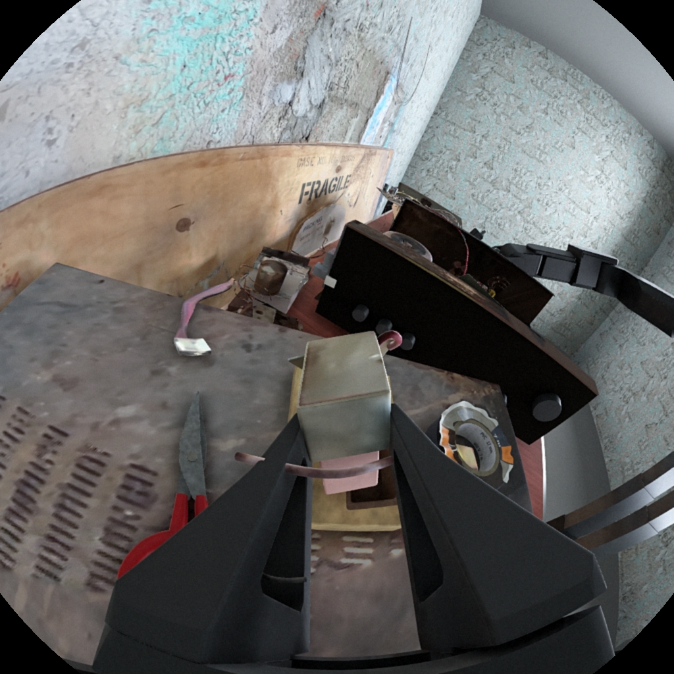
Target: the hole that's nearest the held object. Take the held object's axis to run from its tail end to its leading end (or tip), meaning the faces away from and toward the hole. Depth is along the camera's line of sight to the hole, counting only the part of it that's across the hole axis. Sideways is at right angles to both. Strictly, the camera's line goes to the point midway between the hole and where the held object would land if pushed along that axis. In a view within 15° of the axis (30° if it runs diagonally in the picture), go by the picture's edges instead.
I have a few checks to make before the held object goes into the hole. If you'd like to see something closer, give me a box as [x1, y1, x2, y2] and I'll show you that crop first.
[240, 320, 490, 570]
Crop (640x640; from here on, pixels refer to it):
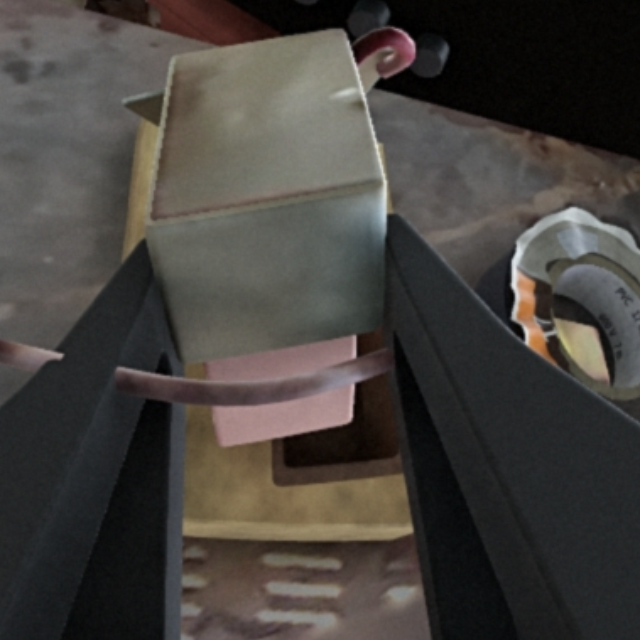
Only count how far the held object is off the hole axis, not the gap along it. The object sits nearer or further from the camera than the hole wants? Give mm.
Nearer, 11.9 mm.
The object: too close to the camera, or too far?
Too close
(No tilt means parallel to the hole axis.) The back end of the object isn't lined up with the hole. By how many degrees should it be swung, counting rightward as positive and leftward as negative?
+29°
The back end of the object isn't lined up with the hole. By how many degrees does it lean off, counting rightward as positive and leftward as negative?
-29°
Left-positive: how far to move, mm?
-9.5 mm
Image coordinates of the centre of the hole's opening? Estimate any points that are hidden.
(338, 370)
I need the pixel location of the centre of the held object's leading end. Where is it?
(281, 350)
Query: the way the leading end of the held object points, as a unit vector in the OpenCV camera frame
[0.12, 0.88, 0.47]
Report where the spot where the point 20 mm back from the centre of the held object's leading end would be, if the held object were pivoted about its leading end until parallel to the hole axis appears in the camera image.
(330, 300)
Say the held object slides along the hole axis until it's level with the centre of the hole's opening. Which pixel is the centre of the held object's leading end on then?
(261, 370)
